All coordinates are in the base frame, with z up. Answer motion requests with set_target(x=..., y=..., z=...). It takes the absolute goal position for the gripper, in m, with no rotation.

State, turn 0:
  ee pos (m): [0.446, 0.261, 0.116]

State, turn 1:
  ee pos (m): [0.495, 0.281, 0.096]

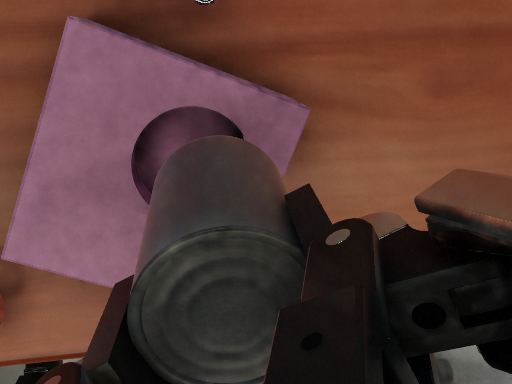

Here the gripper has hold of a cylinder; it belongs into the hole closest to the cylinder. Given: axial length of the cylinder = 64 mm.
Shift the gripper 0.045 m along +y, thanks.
set_target(x=0.495, y=0.326, z=0.096)
